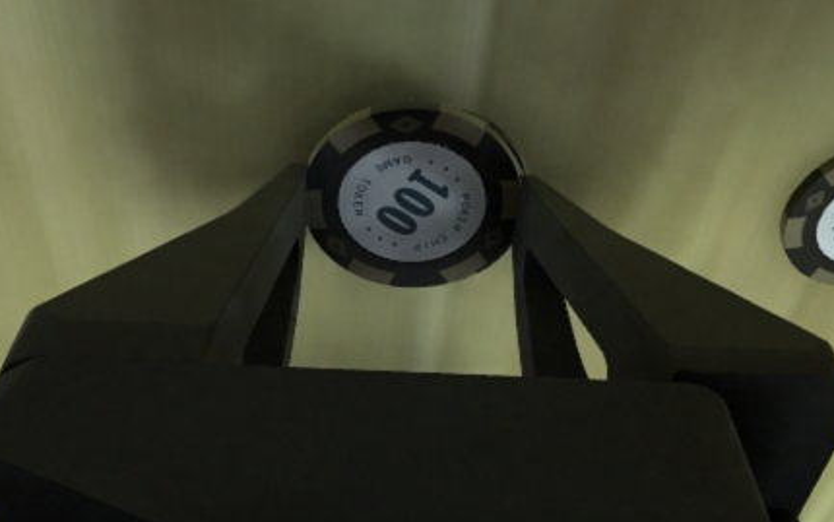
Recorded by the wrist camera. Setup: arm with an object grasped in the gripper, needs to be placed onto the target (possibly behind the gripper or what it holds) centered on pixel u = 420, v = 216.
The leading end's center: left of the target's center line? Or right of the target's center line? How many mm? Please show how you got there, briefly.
Leading end at (412, 194), target at (420, 216)
Gap along the axis ≈ 2.9 mm
Pushed straight on, it lands at (411, 184)
Its miss has a component of 7.6 px left
Scale that way ≈ 5.25 px/mm
Offset = 7.6 / 5.25 = 1.4 mm
So: 1.4 mm left

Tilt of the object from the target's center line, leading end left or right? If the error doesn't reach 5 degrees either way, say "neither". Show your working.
Leading end at (412, 194)
10 mm back along its center line: (412, 227)
If it were straight, that would be at (412, 231)
The difference has a component of 0.2 px left
At about 5.67 px/mm, that's 0.2 / 5.67 = 0.0 mm
Its rear end leans asin(0.0 / 10) = 0° that way
So: neither

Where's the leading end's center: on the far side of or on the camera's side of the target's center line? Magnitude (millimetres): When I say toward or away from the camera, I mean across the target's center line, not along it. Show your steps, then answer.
Leading end at (412, 194), target at (420, 216)
Gap along the axis ≈ 2.9 mm
Pushed straight on, it lands at (411, 184)
Its miss has a component of 31.8 px towards the camera
Scale that way ≈ 3.97 px/mm
Offset = 31.8 / 3.97 = 8.0 mm
So: 8.0 mm to the camera's side

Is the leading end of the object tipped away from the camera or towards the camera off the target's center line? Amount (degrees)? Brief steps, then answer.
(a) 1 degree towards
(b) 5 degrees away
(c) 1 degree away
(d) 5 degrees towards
If it were straight, the object would be seen about 40° from end-on
It's seen about 35° from end-on
Its rear end leans 40 - 35 = 5° towards the camera, so its leading end points away from the camera
So: b
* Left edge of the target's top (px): (315, 218)
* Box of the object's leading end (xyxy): [303, 99, 520, 277]
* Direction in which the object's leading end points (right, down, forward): [-0.01, -0.58, 0.81]
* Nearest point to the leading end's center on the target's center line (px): (420, 226)
